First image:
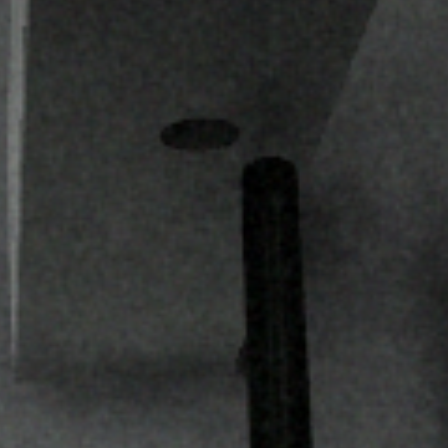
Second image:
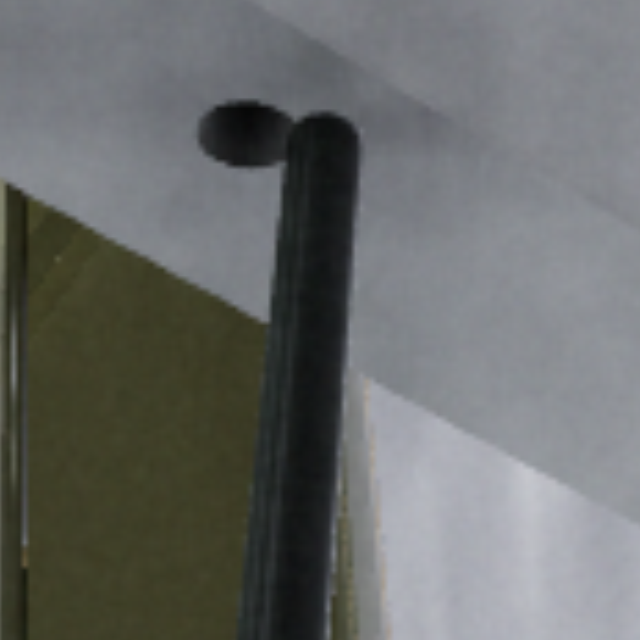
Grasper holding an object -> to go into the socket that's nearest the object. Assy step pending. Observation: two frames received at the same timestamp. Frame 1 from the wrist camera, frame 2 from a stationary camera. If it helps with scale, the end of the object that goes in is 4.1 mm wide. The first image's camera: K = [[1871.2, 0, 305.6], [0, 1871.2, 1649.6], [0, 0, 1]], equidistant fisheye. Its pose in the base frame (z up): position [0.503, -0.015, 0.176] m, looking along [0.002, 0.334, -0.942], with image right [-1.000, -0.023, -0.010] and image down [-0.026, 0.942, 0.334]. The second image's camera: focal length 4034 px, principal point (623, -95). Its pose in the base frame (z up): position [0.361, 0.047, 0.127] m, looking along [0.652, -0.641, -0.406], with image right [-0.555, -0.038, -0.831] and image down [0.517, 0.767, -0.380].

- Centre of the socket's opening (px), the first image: (200, 135)
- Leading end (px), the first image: (269, 161)
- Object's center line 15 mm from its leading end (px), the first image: (276, 351)
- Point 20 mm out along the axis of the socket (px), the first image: (212, 393)
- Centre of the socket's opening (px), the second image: (248, 135)
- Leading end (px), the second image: (326, 126)
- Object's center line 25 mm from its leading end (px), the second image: (290, 541)
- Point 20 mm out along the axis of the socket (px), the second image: (221, 457)
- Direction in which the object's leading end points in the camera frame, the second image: [0.02, -0.73, 0.68]
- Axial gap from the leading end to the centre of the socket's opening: 1.5 mm
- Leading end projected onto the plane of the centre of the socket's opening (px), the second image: (328, 104)
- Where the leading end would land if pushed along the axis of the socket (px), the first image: (268, 144)
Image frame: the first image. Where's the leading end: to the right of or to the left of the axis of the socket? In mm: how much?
Right, 4.5 mm
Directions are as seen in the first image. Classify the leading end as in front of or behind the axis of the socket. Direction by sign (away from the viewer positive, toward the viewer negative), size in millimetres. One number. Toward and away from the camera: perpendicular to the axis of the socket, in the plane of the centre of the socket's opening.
+2.1
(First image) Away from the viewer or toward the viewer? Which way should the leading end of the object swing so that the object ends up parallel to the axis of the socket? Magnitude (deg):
Toward, 1°
